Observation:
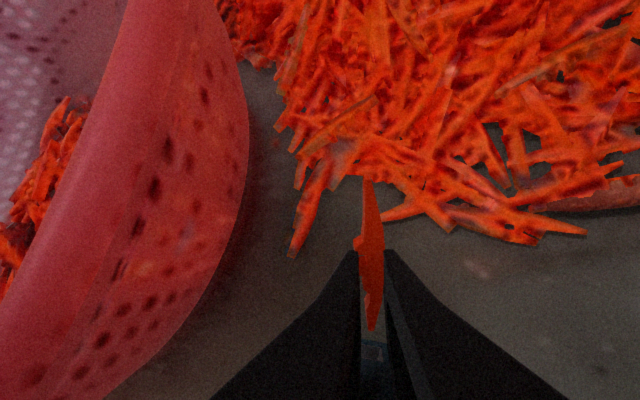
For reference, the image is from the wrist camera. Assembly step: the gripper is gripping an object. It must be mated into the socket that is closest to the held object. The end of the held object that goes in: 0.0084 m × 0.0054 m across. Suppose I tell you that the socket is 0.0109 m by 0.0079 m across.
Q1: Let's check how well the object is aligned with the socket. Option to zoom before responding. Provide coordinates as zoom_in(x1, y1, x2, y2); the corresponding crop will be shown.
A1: zoom_in(250, 200, 450, 400)
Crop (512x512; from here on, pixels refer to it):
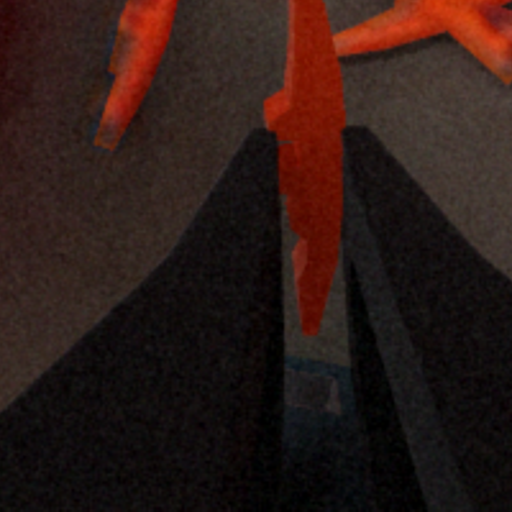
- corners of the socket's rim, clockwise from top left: (253, 363), (332, 378), (337, 412), (253, 396)
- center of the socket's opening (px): (293, 387)
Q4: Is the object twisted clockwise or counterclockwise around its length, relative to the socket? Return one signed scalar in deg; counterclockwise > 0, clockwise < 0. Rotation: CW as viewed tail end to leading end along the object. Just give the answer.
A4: 6
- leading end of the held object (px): (307, 320)
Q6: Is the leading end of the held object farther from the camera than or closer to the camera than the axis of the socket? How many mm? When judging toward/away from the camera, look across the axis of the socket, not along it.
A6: closer, 7.2 mm
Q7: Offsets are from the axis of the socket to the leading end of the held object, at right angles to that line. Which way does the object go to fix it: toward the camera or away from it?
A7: Away from the camera, 7.2 mm.
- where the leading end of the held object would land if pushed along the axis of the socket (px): (289, 417)
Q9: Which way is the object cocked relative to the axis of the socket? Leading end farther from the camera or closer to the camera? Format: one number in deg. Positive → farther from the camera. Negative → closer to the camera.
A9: 14
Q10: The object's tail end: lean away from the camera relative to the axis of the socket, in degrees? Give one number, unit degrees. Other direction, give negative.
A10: -14
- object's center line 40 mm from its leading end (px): (307, 12)
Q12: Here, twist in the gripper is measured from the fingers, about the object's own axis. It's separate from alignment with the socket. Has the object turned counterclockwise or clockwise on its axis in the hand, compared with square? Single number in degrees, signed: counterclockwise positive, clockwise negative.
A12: 6
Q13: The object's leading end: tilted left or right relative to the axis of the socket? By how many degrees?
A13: right, 8 degrees
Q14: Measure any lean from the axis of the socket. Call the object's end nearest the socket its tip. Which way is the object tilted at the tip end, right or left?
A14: Right
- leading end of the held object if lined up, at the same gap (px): (310, 295)
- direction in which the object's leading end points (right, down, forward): [0.05, 0.94, 0.33]
